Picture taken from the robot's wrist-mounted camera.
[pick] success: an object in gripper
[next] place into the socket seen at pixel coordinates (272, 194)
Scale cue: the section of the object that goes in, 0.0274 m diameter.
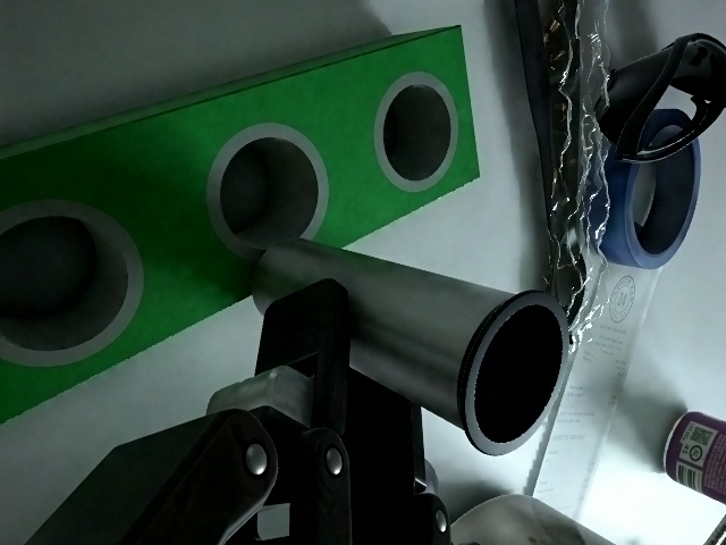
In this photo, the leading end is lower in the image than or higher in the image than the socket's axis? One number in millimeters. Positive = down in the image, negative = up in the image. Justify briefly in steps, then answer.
Leading end at [290, 281], socket at [272, 194]
Gap along the axis ≈ 1.5 mm
Pushed straight in, it lands at [287, 280]
Its miss has a component of 77.0 px down in the image
Scale that way ≈ 3.43 px/mm
Offset = 77.0 / 3.43 = 22.4 mm
Answer: 22.4

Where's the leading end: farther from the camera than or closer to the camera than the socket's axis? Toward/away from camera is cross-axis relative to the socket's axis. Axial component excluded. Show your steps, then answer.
Leading end at [290, 281], socket at [272, 194]
Gap along the axis ≈ 1.5 mm
Pushed straight in, it lands at [287, 280]
Its miss has a component of 40.2 px farther from the camera
Scale that way ≈ 2.93 px/mm
Offset = 40.2 / 2.93 = 13.7 mm
Answer: farther
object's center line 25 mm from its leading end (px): [341, 301]
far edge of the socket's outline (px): [315, 210]
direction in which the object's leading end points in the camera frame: [-0.63, -0.20, 0.75]
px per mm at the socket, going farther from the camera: 3.1
